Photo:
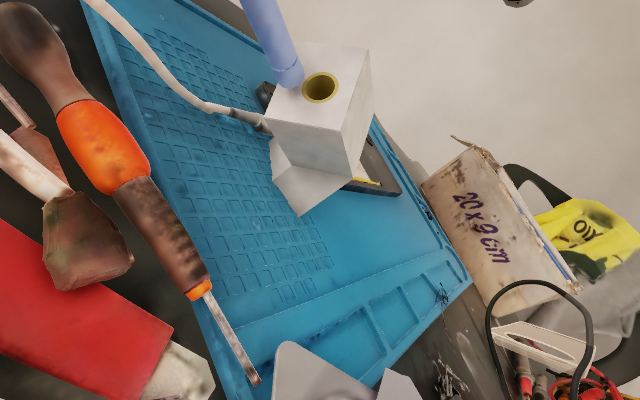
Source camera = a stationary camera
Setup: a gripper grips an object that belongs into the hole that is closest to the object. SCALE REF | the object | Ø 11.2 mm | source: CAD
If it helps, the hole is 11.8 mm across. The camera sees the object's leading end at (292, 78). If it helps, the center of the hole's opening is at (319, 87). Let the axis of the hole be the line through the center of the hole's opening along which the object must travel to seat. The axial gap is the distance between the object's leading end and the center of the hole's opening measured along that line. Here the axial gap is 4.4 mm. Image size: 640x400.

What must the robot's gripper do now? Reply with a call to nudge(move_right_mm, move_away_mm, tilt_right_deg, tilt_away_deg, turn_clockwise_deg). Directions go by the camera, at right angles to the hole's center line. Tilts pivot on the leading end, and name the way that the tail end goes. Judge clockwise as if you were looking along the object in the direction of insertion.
nudge(9.0, -4.9, 1, -1, 0)
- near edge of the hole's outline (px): (324, 99)
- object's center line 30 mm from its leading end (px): (264, 15)
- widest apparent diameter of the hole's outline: 30 px
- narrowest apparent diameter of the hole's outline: 24 px
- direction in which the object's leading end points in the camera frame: [0.22, 0.35, 0.91]
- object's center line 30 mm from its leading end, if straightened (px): (266, 15)
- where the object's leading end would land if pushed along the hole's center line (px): (295, 86)
